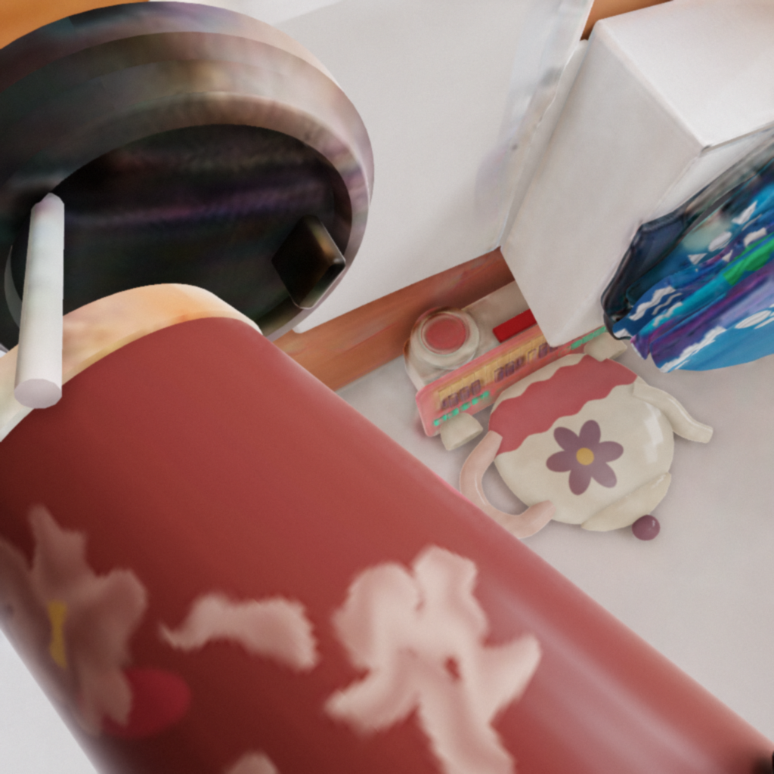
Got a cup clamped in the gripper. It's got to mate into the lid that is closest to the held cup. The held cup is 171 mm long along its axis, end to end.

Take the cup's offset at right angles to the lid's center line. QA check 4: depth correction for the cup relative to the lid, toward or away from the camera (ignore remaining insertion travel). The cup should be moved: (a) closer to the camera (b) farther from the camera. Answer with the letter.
a

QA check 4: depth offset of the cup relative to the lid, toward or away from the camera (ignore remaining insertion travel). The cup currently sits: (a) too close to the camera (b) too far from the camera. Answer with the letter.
b

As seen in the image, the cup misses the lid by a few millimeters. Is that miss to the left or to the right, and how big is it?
To the left, 28 mm

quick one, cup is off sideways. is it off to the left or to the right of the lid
to the left

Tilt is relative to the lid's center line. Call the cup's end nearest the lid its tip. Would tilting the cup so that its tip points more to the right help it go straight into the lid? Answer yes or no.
yes
